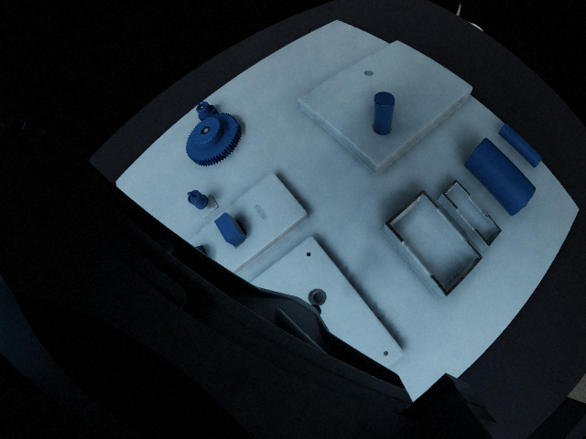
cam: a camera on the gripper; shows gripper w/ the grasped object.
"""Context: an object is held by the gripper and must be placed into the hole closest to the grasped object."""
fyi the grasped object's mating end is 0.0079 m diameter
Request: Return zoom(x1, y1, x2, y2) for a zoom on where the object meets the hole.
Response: zoom(270, 260, 370, 360)
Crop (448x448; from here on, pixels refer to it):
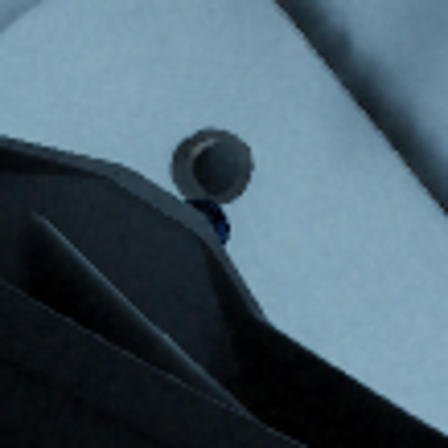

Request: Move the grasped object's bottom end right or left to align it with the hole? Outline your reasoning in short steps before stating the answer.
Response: Leading end at [201, 229], hole at [211, 167]
Gap along the axis ≈ 33.9 mm
Pushed straight in, it lands at [234, 219]
Its miss has a component of 22.7 px right
Scale that way ≈ 6.4 px/mm
Offset = 22.7 / 6.4 = 3.5 mm
Answer: Left

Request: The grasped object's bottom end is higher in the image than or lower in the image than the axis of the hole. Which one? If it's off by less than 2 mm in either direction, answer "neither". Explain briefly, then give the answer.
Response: Leading end at [201, 229], hole at [211, 167]
Gap along the axis ≈ 33.9 mm
Pushed straight in, it lands at [234, 219]
Its miss has a component of 52.3 px toward the bottom of the picture
Scale that way ≈ 6.3 px/mm
Offset = 52.3 / 6.3 = 8.3 mm
Answer: Lower
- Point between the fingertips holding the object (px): [111, 241]
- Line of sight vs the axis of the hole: 8 degrees
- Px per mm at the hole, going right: 6.4
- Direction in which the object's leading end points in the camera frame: [0.48, 0.24, 0.84]
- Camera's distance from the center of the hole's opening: 18.0 cm
